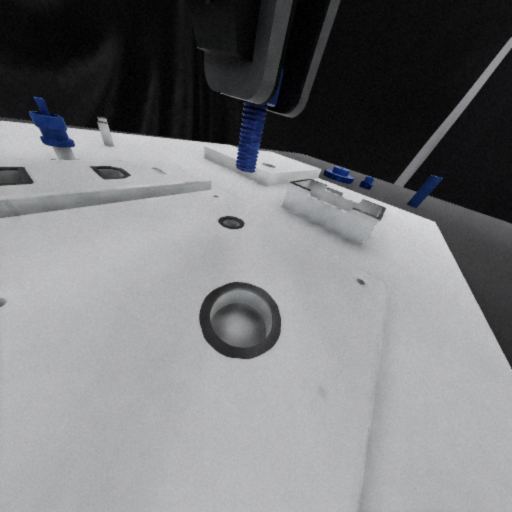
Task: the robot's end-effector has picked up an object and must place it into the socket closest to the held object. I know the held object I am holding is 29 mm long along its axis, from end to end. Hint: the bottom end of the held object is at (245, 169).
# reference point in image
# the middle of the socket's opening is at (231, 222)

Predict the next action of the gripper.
Move the object 2.7 mm to the left. Then guide it straight in.
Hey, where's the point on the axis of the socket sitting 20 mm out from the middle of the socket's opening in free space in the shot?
(237, 180)
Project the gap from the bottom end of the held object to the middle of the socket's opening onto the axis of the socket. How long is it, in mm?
24.8 mm
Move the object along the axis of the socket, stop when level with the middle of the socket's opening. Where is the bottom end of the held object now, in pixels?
(237, 223)
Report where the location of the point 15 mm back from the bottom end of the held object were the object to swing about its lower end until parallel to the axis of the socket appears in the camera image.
(252, 121)
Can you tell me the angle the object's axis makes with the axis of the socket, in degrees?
1.3 degrees
